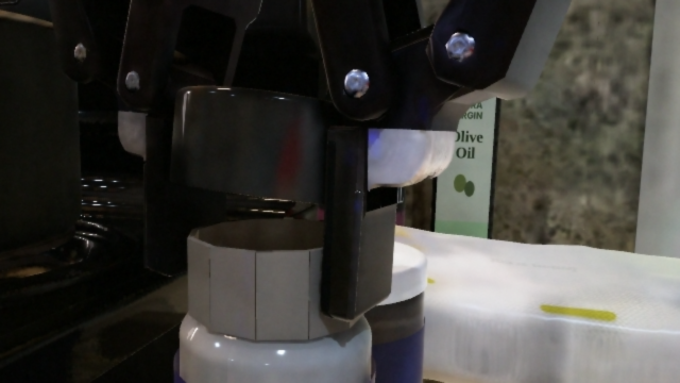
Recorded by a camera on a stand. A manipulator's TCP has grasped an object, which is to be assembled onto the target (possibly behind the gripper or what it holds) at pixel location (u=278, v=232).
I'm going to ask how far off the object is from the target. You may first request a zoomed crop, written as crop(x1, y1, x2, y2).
crop(130, 0, 460, 330)
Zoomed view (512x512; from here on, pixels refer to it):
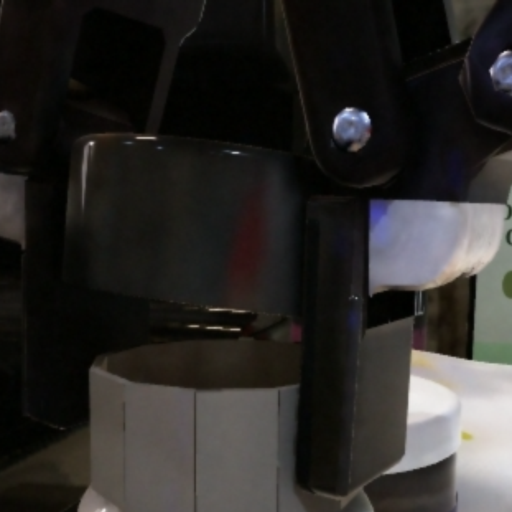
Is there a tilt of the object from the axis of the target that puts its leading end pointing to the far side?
no
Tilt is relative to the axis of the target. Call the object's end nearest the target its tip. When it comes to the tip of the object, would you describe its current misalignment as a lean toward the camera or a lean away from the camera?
Toward
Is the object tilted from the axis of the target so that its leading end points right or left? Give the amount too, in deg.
5 degrees left
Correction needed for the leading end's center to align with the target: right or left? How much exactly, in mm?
1.6 mm right
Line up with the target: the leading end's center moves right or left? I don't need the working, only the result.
right
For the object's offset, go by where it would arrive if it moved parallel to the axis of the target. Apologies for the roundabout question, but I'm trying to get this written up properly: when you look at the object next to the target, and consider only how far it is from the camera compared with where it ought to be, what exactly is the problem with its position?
It's too far from the camera
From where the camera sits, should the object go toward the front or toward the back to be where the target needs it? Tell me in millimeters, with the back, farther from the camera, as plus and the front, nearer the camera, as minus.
-2.8 mm
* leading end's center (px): (219, 305)
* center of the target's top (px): (230, 360)
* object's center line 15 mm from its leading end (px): (229, 202)
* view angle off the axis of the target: 79 degrees
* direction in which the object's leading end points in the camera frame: [-0.10, 1.00, 0.02]
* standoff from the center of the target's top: 7.7 mm
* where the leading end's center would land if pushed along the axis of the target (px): (219, 356)
